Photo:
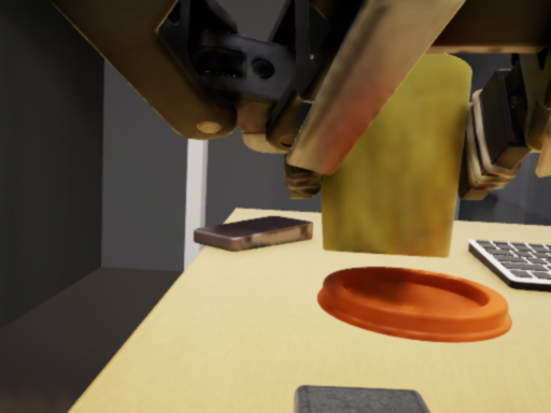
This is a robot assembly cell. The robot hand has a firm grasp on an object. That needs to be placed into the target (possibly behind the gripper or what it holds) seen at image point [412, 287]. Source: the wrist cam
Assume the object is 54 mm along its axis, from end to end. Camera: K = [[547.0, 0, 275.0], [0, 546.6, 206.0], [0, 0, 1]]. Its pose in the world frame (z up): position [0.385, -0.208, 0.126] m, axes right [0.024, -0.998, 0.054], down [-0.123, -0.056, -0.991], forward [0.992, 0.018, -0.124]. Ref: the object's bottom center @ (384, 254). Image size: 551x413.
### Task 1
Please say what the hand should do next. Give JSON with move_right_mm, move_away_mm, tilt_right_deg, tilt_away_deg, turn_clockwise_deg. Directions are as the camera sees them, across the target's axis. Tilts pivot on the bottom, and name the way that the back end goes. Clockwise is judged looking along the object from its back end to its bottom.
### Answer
{"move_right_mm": 8.6, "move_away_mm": -8.0, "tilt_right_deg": 2, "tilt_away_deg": -11, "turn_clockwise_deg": 0}
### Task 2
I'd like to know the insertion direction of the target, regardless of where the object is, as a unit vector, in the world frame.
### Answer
[0.00, 0.00, -1.00]
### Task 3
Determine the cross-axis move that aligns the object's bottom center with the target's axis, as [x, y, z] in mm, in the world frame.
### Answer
[-9.6, -6.7, 0.0]
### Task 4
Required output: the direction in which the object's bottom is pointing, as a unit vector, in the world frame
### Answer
[-0.20, 0.00, -0.98]
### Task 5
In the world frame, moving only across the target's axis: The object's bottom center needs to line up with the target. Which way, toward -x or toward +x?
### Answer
-x
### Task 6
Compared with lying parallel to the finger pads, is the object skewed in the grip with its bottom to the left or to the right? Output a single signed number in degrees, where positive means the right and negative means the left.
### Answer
-3
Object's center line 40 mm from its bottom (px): (390, 120)
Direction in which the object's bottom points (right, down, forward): [-0.06, 1.00, -0.08]
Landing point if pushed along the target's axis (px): (382, 277)
